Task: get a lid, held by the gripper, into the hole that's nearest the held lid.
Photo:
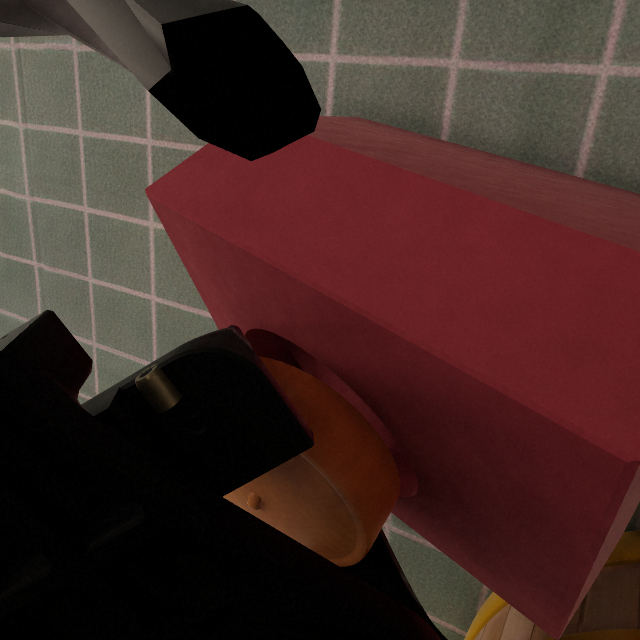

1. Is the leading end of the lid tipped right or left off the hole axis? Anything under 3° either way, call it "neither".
left

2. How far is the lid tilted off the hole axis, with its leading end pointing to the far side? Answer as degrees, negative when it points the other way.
16

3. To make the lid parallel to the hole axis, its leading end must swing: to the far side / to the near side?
near side

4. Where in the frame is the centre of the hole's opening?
(325, 415)

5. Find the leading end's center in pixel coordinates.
(300, 440)

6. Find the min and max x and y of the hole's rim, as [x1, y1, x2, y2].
[244, 328, 417, 496]

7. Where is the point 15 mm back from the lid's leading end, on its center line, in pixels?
(270, 481)

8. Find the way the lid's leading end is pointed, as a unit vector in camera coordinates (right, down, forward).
[0.52, -0.59, 0.62]

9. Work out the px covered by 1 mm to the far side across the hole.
0.9

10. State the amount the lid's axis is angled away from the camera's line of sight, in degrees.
62°

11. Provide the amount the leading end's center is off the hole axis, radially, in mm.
3 mm
